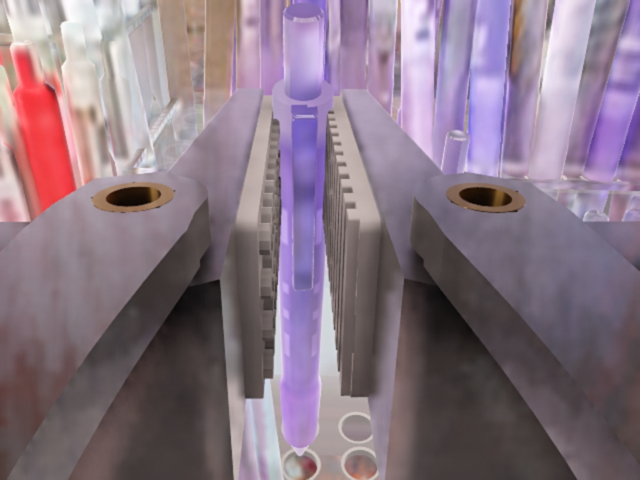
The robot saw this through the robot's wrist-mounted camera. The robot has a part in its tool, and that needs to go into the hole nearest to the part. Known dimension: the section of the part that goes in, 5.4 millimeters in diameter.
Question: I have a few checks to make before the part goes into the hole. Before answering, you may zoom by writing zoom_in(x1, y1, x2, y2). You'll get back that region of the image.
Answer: zoom_in(250, 360, 370, 480)
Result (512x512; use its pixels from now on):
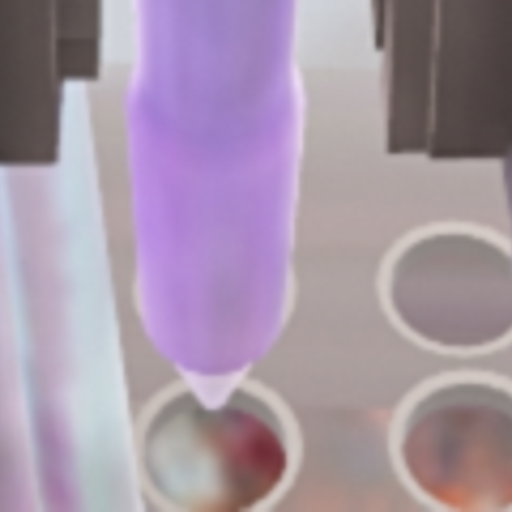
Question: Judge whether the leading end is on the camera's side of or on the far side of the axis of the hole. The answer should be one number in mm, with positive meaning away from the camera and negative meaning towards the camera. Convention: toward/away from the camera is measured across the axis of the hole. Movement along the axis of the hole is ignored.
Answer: -3
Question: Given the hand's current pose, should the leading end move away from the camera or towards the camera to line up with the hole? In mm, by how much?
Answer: away, 3 mm
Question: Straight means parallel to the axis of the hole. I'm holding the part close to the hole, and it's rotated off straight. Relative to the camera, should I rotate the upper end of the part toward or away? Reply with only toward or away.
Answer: away
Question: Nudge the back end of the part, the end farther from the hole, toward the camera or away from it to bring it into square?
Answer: Away from it
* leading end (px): [212, 402]
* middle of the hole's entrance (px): [215, 446]
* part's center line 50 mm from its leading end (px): [216, 48]
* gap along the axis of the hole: 10 mm
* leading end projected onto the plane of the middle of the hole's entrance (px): [212, 482]
